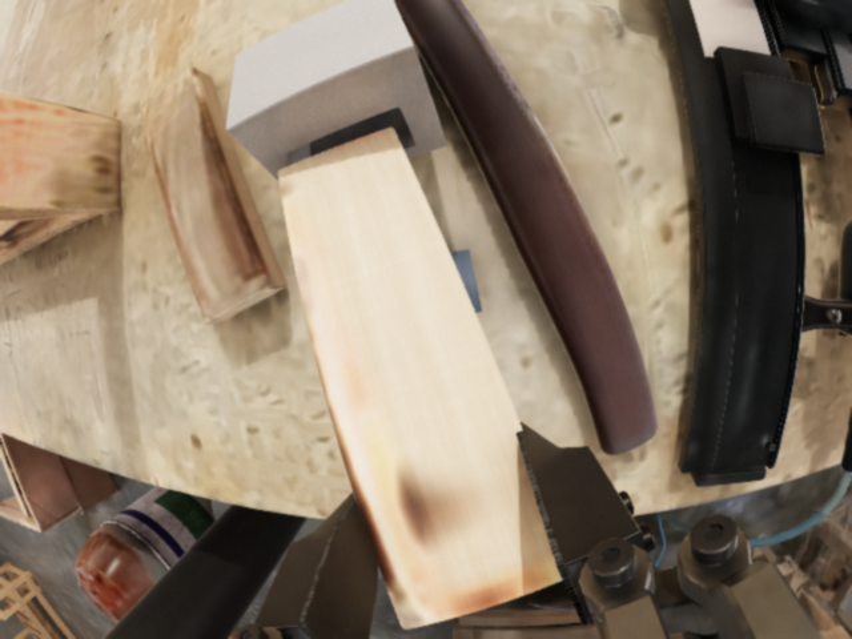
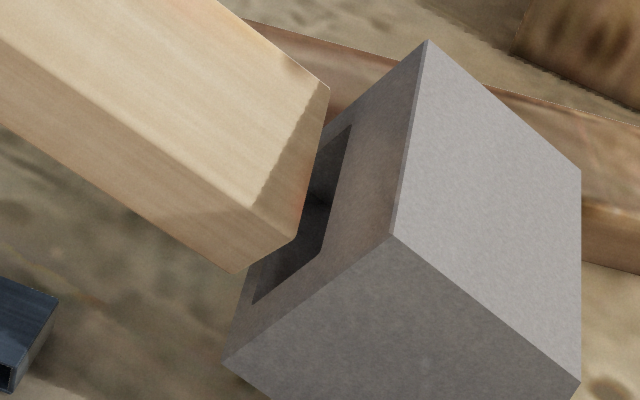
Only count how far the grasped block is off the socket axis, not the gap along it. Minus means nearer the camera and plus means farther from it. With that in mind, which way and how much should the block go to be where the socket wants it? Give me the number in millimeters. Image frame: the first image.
-2.4 mm
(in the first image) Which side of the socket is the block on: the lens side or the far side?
the far side
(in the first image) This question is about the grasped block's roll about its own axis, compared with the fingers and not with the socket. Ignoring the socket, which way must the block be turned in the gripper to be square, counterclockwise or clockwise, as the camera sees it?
It must be turned counterclockwise in the gripper.
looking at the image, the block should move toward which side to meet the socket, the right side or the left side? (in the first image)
the right side
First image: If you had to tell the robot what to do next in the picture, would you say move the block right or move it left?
I'd say move it right.
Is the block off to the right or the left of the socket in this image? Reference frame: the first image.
The left
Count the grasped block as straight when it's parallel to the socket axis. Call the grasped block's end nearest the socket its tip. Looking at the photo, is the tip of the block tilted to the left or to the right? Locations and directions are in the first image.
To the left.
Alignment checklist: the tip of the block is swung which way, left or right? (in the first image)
left
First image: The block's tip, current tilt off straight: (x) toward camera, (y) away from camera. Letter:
y
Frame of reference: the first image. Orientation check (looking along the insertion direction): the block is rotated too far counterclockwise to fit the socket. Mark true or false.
False
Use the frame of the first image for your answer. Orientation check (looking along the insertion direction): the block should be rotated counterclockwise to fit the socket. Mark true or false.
True
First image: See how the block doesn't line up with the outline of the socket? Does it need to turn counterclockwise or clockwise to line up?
counterclockwise
